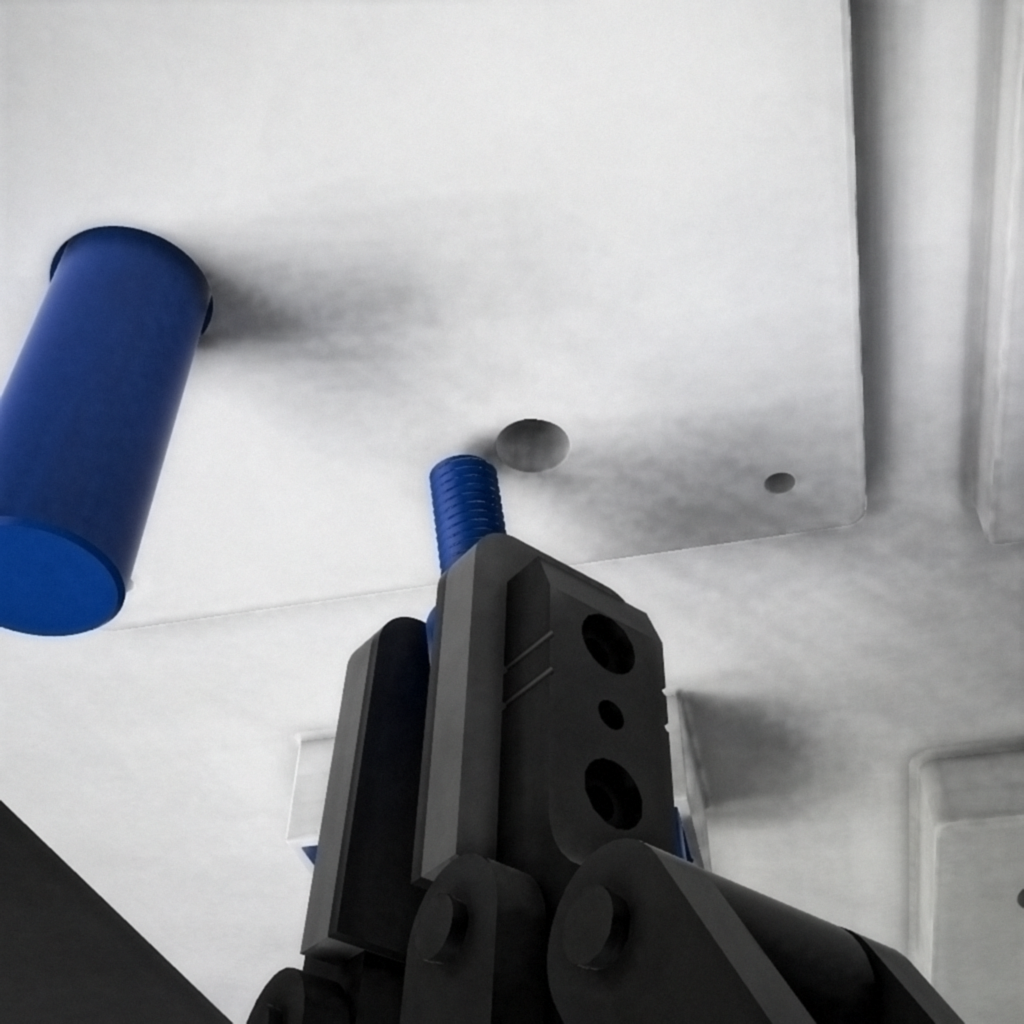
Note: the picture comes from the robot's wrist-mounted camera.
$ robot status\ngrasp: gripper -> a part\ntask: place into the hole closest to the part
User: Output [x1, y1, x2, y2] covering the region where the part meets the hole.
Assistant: [310, 290, 630, 610]
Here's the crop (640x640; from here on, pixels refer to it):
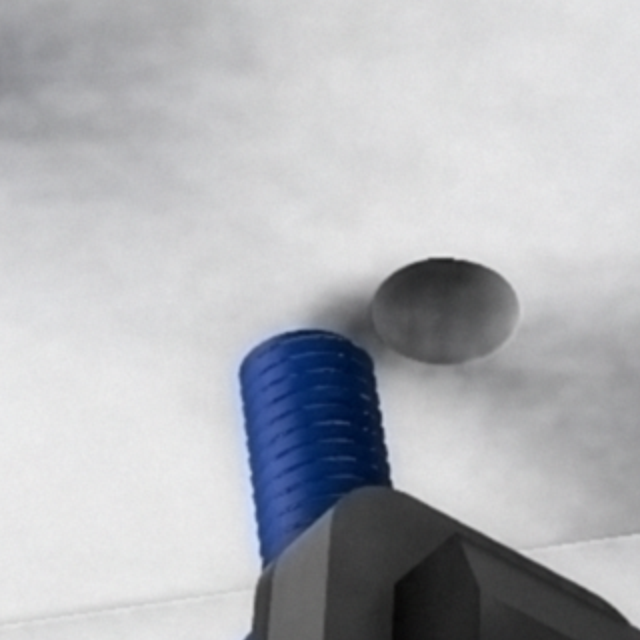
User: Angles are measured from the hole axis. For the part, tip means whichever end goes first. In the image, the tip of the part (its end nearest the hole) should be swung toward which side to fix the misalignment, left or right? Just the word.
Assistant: right
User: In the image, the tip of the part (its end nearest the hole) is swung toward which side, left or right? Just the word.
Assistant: left
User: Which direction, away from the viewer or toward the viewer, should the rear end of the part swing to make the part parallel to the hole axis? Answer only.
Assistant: Toward
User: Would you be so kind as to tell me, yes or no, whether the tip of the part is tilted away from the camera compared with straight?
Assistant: No
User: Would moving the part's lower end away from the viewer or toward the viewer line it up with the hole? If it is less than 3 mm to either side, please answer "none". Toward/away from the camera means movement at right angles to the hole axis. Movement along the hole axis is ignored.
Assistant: none
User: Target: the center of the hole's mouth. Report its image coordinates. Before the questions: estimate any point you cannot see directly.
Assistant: (445, 313)
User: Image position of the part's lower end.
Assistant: (305, 368)
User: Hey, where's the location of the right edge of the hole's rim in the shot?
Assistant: (518, 315)
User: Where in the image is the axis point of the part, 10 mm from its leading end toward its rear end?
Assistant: (324, 504)
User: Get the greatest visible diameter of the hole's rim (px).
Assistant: 145
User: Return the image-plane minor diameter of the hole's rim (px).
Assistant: 104
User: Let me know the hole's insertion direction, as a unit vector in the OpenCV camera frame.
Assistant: [0.01, -0.73, 0.68]
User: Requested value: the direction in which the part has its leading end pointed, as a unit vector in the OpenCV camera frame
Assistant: [-0.13, -0.80, 0.59]
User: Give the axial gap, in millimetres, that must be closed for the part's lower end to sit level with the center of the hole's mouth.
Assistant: 4.7 mm
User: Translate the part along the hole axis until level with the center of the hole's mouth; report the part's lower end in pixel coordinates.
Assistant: (308, 313)
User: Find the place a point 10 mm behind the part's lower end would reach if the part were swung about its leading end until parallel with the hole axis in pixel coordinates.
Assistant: (299, 492)
